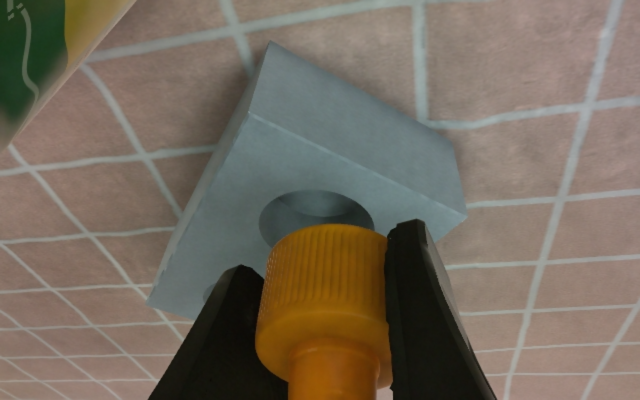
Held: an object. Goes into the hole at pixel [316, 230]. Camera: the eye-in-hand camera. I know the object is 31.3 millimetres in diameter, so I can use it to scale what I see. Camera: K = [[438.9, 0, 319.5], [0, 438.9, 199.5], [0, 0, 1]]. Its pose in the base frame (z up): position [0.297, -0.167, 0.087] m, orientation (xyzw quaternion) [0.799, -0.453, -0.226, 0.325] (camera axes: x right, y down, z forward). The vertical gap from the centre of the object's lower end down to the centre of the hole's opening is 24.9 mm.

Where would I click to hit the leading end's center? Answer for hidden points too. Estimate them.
[338, 273]
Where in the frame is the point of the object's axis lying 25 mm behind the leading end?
[330, 387]
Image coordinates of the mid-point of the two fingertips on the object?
[336, 278]
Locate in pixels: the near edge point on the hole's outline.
[318, 189]
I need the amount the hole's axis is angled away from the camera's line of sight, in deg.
51°
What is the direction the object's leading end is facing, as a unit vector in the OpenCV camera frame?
[0.09, -0.67, 0.74]
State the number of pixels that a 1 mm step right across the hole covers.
3.5
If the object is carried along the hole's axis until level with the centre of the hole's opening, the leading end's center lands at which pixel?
[342, 191]
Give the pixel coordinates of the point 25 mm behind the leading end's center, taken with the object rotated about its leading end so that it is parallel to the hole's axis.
[333, 392]
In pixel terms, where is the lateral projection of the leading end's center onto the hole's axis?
[308, 309]
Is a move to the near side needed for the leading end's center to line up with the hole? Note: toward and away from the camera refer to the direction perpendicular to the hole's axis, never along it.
no
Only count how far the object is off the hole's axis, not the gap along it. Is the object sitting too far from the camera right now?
No
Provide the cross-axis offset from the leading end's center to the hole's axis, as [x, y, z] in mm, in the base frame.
[-17.4, -2.1, 0.0]
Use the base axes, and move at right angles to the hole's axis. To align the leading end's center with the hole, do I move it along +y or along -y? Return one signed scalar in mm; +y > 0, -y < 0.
-2
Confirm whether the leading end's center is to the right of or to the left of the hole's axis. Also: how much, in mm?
right, 6 mm
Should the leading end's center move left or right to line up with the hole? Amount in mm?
left, 6 mm
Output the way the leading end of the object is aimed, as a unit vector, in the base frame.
[-0.06, -0.06, -1.00]
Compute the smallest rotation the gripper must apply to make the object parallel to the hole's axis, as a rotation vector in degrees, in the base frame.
[3, -3, 0]
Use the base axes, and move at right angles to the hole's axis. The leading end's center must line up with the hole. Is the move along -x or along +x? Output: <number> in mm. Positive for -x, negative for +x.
17
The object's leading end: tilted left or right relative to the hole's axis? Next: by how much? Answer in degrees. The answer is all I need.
right, 1°
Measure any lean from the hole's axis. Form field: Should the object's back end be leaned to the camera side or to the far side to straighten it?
The back end should be leaned 4° to the far side.
